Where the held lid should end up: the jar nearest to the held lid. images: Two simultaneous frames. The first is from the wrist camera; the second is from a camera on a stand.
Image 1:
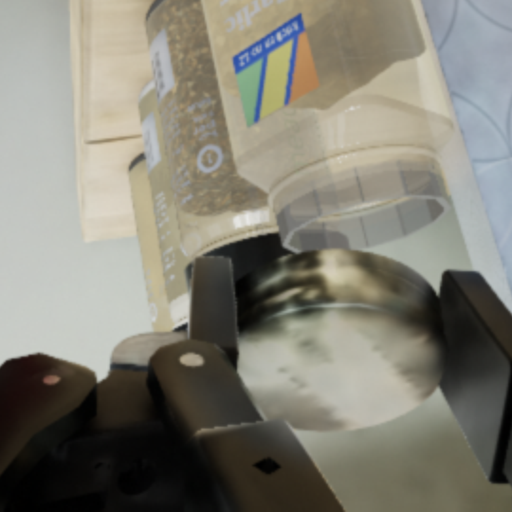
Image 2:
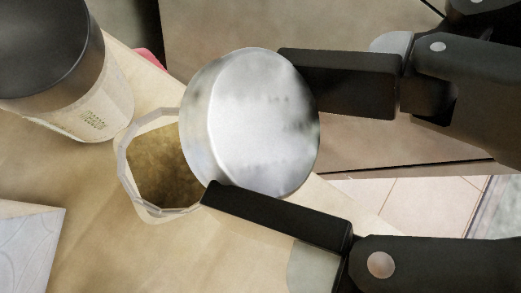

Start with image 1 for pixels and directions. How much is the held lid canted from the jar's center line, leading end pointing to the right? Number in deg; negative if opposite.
5

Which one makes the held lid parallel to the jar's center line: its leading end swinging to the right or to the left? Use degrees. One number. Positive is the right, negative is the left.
-5

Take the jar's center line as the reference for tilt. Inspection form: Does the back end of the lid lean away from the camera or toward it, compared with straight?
The back end leans 27° toward the camera.

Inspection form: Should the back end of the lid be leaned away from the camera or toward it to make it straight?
The back end should be leaned 27° away from the camera.

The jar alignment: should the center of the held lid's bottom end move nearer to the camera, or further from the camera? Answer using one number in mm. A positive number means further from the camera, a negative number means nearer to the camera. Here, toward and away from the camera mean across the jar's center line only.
18.8

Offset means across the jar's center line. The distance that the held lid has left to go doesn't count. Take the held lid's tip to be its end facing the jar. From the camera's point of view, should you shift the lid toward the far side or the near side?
The far side

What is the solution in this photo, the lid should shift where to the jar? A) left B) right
B

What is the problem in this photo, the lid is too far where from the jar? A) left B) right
A

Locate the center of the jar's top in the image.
x=365, y=227

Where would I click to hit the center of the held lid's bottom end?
x=327, y=323

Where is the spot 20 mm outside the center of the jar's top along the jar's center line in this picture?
x=387, y=314

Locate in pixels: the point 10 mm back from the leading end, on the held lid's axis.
x=332, y=366

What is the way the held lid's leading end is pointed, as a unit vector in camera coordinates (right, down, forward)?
[-0.01, -0.67, 0.74]

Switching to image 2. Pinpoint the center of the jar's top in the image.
x=174, y=159

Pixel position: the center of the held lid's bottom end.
x=246, y=128

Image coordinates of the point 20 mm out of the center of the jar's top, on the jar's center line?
x=173, y=154

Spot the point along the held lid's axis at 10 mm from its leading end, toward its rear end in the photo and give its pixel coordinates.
x=268, y=124

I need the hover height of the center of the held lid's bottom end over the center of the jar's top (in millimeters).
22.3 mm

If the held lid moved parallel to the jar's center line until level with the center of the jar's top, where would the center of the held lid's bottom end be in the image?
x=234, y=139

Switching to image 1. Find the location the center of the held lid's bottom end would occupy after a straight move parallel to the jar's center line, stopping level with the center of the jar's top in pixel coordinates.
x=303, y=216
